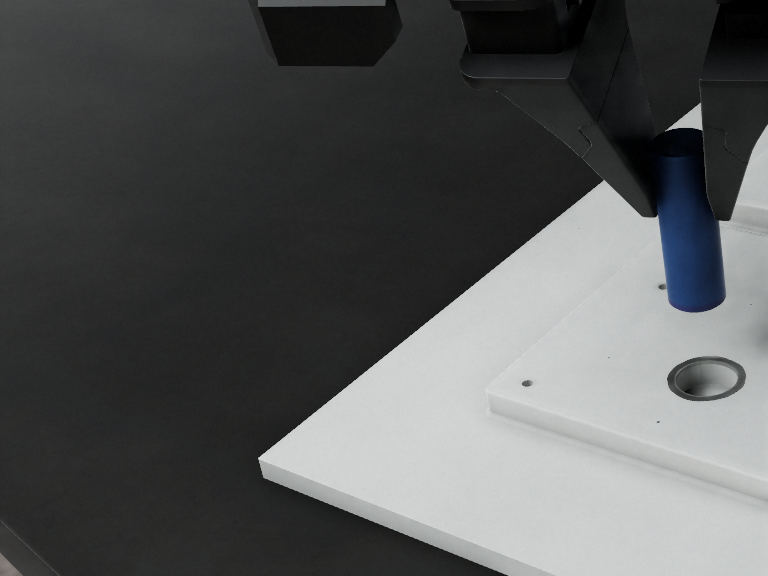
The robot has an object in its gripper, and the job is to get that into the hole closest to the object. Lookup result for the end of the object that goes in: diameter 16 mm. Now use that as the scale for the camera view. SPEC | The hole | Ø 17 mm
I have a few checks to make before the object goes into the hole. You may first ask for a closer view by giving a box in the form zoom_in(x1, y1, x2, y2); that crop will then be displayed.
zoom_in(408, 120, 768, 480)
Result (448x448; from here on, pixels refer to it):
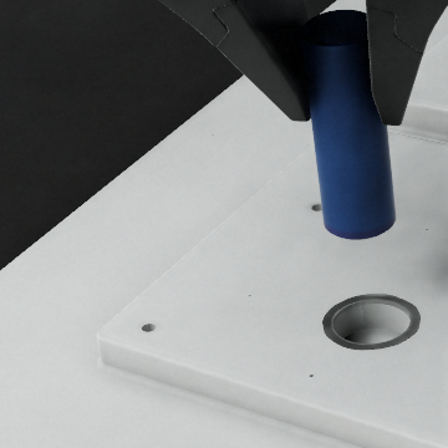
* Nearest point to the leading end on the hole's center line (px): (363, 239)
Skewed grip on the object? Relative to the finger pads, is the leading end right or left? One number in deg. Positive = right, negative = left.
1.1
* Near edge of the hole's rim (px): (373, 343)
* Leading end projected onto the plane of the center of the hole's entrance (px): (367, 302)
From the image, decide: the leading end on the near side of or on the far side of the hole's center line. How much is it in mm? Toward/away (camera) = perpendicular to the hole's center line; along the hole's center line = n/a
8 mm to the far side
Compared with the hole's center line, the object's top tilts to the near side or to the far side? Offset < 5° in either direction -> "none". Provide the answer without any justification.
none
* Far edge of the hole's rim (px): (369, 300)
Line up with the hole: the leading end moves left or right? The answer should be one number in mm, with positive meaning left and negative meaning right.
0
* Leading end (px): (359, 221)
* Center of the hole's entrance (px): (371, 321)
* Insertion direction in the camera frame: [0.17, 0.85, 0.50]
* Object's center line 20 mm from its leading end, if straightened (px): (352, 143)
